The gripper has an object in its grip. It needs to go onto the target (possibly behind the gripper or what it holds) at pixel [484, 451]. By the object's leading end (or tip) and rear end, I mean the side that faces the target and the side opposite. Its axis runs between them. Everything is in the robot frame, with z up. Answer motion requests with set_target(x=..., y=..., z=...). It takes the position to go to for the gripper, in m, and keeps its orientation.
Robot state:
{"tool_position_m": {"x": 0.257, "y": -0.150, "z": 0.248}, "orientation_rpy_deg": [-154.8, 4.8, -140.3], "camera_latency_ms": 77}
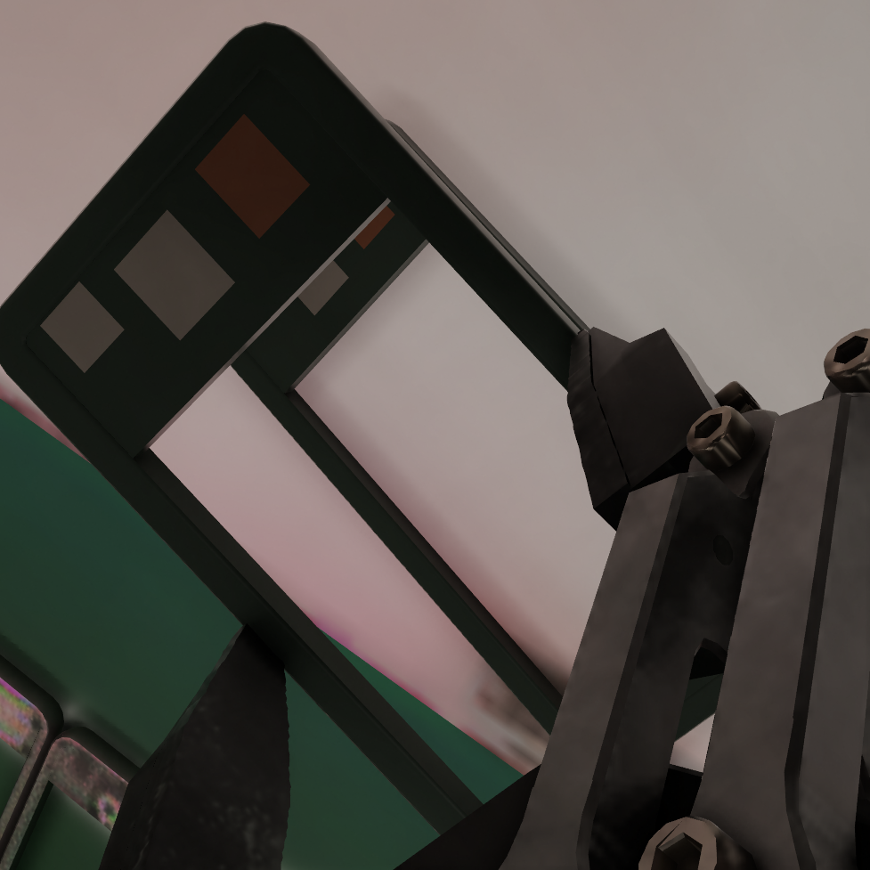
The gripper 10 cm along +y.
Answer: set_target(x=0.257, y=-0.050, z=0.248)
